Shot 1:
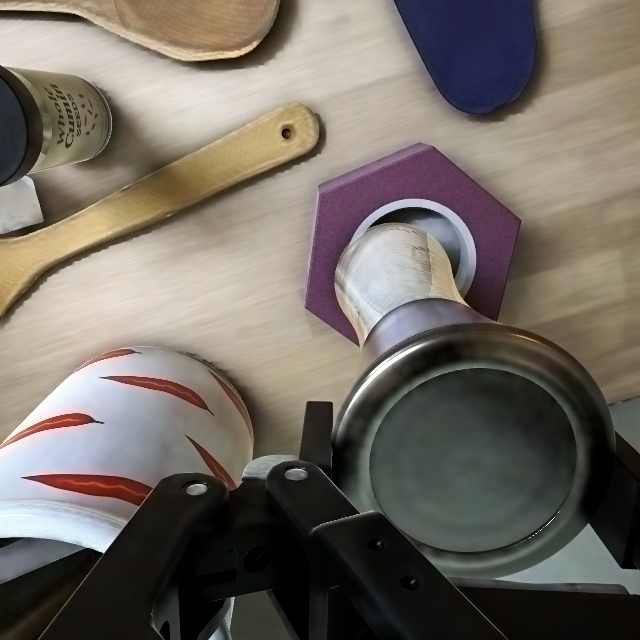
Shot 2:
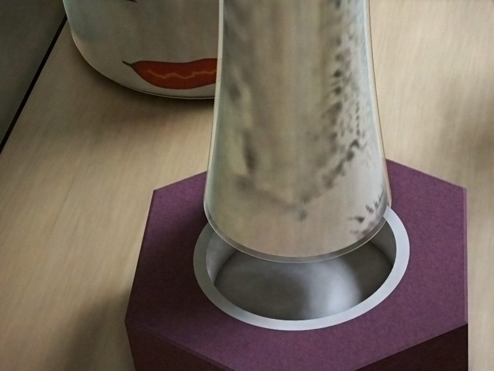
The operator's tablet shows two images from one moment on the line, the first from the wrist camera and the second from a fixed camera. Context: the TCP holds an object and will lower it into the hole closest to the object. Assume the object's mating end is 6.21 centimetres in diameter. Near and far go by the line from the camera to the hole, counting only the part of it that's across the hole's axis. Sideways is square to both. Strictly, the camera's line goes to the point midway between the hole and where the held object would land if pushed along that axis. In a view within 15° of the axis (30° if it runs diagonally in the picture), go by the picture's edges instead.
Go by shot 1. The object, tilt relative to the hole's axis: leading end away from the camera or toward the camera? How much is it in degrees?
4° away

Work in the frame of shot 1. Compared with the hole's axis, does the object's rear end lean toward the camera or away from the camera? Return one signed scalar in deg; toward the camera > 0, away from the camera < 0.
4

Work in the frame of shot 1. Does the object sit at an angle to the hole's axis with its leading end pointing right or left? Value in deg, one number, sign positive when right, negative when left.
1

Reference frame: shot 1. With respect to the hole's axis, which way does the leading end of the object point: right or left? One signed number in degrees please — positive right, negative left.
1

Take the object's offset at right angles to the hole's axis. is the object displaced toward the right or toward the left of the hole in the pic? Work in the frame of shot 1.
toward the left

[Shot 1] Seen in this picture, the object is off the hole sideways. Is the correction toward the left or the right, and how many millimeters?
Toward the right, 12.5 mm
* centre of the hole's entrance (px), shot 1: (411, 265)
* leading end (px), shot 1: (393, 281)
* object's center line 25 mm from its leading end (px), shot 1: (397, 292)
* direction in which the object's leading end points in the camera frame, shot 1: [0.02, -0.28, 0.96]
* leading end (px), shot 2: (297, 200)
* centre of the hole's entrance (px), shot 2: (300, 251)
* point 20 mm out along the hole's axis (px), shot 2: (296, 206)
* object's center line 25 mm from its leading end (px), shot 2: (296, 141)
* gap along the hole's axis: 11.0 mm
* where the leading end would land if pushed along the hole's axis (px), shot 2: (299, 225)
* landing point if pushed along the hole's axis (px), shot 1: (390, 275)
